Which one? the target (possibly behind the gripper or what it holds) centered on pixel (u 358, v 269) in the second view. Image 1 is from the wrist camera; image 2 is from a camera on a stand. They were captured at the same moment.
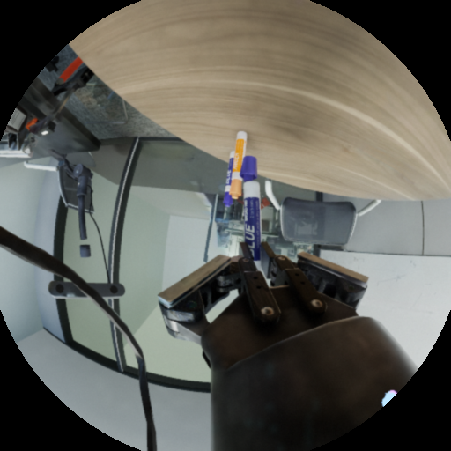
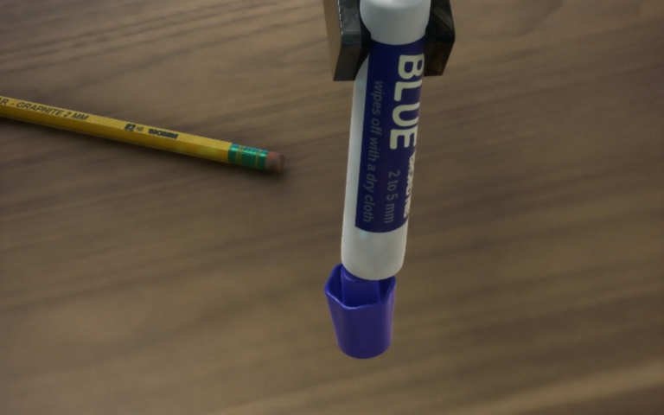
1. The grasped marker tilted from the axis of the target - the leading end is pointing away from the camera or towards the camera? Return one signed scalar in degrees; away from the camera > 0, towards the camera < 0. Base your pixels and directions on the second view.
-4

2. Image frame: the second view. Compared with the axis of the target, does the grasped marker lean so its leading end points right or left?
Left

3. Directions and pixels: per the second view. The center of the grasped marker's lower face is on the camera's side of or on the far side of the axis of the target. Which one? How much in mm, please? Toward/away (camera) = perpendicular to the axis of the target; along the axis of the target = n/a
Far side, 1.3 mm

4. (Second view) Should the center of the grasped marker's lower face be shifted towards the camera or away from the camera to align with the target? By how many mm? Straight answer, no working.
Towards, 1.3 mm
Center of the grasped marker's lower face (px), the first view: [251, 183]
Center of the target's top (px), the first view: [247, 181]
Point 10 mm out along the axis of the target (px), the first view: [247, 190]
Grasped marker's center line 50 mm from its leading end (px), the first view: [252, 230]
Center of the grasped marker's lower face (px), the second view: [372, 259]
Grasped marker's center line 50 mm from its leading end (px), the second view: [384, 116]
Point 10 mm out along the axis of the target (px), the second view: [356, 243]
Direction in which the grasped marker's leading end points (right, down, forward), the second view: [-0.05, 0.75, 0.66]
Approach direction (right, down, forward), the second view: [0.06, 0.70, 0.71]
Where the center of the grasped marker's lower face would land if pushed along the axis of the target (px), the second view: [372, 264]
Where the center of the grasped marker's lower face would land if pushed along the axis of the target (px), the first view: [251, 182]

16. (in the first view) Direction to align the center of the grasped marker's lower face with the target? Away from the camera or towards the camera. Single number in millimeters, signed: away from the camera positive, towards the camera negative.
0.3

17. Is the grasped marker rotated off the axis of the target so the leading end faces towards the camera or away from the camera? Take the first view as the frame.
Away

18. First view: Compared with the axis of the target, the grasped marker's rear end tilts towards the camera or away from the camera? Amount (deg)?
Towards, 2 degrees
